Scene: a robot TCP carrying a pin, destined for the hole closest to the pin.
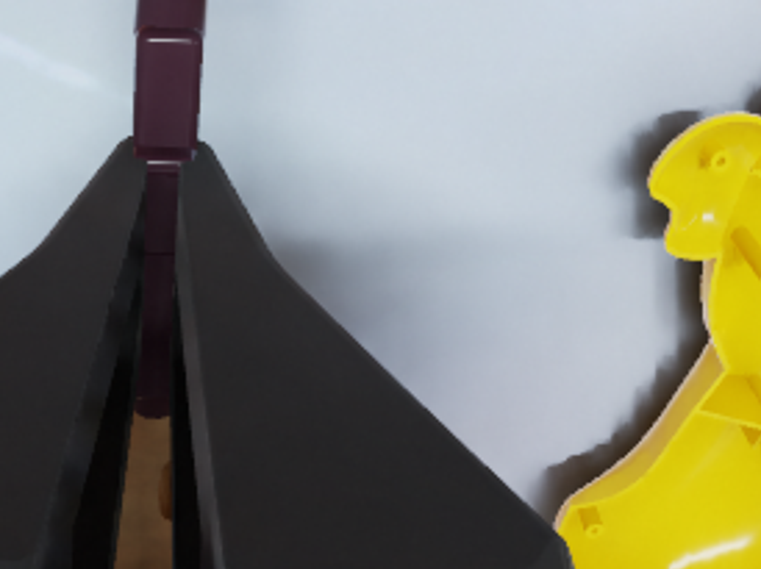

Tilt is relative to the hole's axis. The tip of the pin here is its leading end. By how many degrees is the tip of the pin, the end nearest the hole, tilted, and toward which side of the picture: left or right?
6° to the left
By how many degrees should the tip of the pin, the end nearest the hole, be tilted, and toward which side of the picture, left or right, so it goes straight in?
6° to the right
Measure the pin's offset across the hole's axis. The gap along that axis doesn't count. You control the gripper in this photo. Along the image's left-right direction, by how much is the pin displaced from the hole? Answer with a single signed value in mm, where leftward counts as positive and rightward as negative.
+4.7 mm
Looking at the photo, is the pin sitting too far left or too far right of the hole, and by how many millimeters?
Too far left, 4.7 mm
